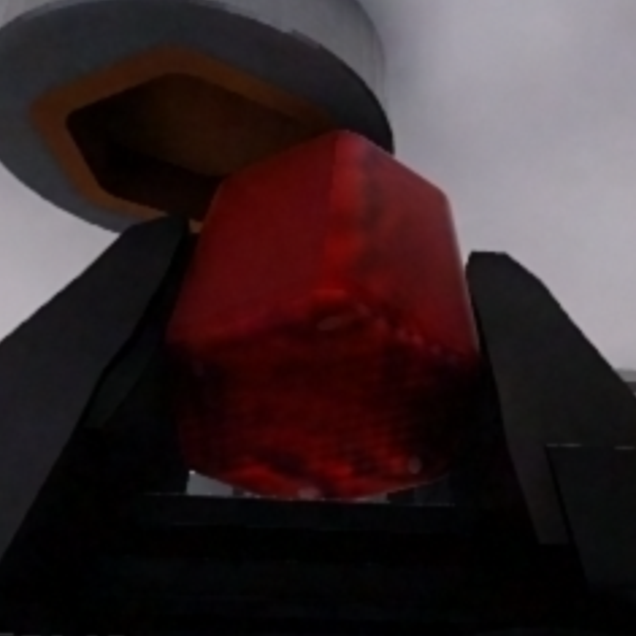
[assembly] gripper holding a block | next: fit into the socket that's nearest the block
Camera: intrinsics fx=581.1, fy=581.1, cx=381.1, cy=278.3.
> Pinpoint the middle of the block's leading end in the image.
[334, 239]

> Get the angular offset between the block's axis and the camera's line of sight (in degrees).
34.4°

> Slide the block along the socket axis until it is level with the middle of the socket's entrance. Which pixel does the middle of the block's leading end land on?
[333, 167]

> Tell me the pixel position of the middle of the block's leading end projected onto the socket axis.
[192, 236]

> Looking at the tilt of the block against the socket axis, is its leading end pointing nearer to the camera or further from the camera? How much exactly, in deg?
Further, 26.1°

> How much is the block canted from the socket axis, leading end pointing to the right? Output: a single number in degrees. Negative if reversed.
6.8

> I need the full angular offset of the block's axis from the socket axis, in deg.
26.9°
